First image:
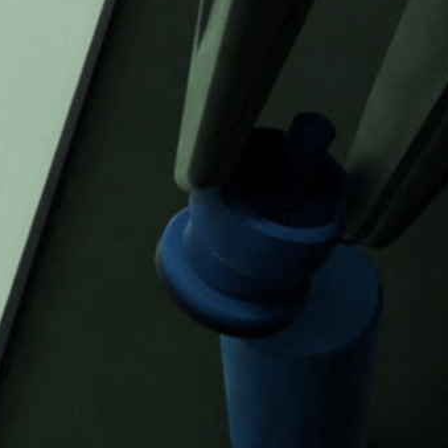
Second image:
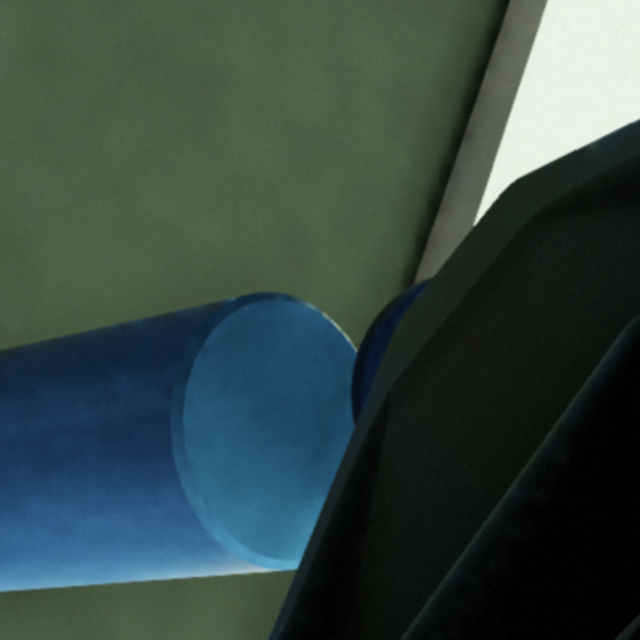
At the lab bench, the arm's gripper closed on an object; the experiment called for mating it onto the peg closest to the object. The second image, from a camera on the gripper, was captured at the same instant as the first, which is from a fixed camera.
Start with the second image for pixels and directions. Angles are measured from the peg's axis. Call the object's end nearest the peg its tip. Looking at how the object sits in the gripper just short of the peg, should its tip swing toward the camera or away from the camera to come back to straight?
Its tip should swing 23° toward the camera.
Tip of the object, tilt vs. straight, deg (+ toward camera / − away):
-23°
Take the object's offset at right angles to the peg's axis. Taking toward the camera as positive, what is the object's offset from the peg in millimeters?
-7.3 mm
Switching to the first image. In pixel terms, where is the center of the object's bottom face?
(227, 278)
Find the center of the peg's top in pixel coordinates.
(297, 287)
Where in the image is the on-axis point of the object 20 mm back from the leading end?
(305, 141)
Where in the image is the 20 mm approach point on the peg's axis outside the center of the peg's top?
(297, 179)
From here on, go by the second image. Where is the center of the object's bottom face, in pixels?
(465, 397)
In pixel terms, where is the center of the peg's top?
(286, 428)
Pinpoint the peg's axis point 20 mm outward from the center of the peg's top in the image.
(541, 390)
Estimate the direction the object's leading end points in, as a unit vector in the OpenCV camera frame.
[-0.34, 0.20, 0.92]
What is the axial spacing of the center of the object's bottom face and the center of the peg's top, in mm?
7.6 mm
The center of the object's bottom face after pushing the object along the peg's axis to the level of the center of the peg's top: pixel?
(375, 411)
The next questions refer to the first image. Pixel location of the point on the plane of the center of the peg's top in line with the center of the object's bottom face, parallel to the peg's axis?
(230, 314)
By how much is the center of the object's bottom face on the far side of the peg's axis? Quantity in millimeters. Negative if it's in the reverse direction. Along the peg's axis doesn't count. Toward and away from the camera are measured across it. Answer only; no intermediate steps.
-3.1
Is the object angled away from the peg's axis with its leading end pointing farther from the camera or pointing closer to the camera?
closer
